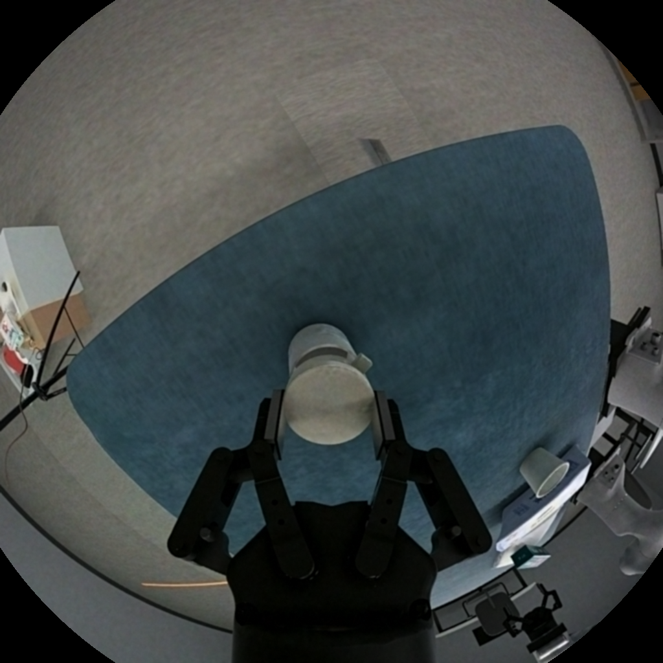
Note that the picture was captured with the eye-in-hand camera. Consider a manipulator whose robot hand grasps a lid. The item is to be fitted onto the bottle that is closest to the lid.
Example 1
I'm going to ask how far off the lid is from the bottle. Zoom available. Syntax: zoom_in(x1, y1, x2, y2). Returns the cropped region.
zoom_in(260, 310, 410, 460)
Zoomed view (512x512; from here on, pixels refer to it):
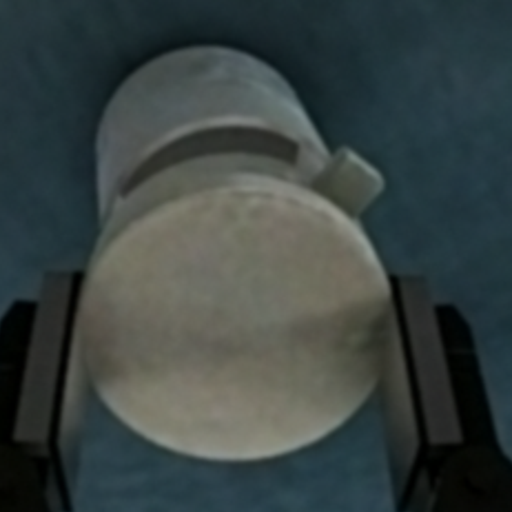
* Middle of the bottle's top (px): (228, 235)
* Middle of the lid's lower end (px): (232, 285)
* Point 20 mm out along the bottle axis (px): (244, 289)
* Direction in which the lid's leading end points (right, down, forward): [-0.03, -0.25, 0.97]
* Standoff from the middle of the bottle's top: 6.0 mm
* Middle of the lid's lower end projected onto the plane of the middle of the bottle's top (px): (228, 269)
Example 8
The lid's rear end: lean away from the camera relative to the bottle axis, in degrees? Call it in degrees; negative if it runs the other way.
-5
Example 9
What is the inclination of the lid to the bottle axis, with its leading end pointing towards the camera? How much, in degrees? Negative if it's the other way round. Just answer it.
-5
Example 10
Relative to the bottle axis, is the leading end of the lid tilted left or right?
Right
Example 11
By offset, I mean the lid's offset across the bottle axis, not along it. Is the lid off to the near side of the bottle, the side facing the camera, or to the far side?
far
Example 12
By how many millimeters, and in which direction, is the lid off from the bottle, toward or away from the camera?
7.3 mm away from the camera
